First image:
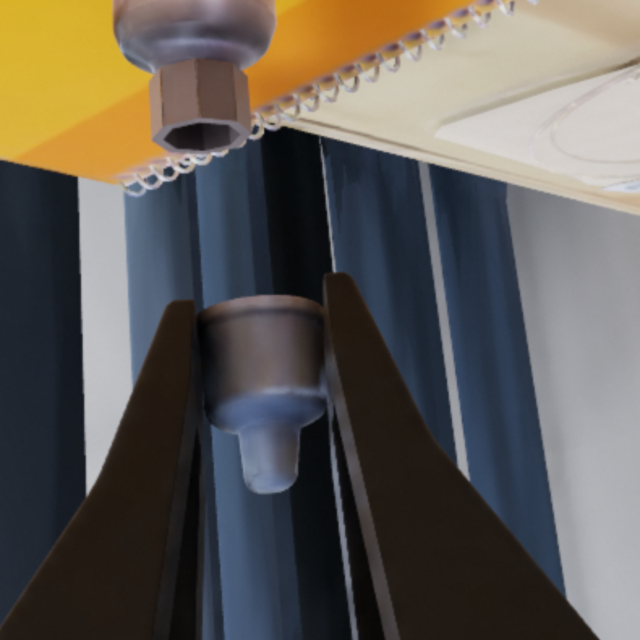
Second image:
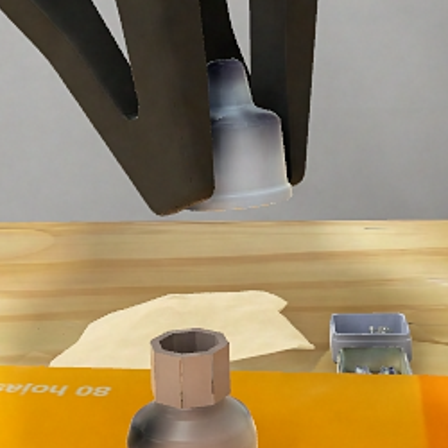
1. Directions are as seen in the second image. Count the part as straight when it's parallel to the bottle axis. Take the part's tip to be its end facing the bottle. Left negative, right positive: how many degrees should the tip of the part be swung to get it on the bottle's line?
-5°
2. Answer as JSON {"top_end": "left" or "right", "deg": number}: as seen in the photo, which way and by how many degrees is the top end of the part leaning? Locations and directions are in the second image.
{"top_end": "left", "deg": 5}
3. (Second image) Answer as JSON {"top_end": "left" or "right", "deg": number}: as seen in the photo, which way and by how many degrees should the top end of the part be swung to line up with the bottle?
{"top_end": "right", "deg": 5}
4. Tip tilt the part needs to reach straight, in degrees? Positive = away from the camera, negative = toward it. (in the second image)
+6°
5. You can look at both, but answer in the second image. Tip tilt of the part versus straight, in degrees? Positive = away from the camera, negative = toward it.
-6°
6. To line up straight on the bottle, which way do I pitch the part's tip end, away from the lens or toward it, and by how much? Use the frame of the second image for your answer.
Away from the lens, 6°
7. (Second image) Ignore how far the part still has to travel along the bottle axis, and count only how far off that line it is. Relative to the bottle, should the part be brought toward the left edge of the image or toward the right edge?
It should be brought toward the left edge.
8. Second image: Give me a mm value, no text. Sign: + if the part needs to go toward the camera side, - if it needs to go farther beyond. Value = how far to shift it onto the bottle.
-2.4
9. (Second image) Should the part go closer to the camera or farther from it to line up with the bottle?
Farther
